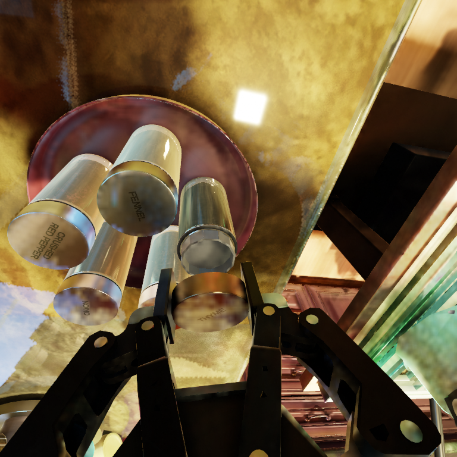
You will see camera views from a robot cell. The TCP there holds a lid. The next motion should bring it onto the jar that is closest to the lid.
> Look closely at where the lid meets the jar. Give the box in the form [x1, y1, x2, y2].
[150, 190, 290, 330]
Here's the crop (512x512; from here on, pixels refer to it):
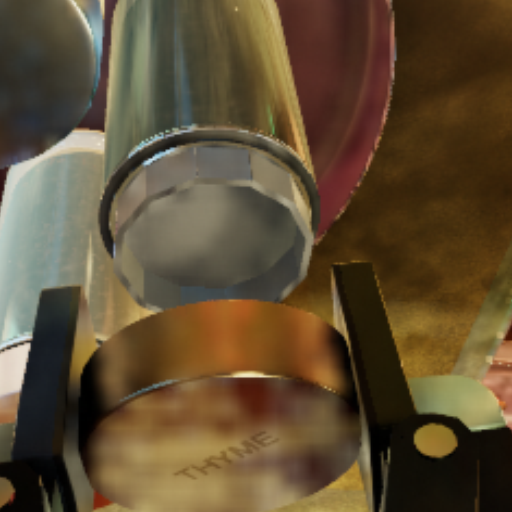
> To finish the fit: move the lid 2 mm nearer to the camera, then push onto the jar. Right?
No. That move goes the wrong way. Swing the lid's rear end 9° nearer to the camera, pivoting on its leading end. Move the lid 2 mm further from the camera. Then push it straight on.
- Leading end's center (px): (219, 381)
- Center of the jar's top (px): (213, 255)
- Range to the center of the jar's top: 18.5 cm
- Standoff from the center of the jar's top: 32 mm
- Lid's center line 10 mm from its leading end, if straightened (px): (222, 432)
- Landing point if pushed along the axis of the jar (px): (209, 246)
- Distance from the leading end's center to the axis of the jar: 3 mm
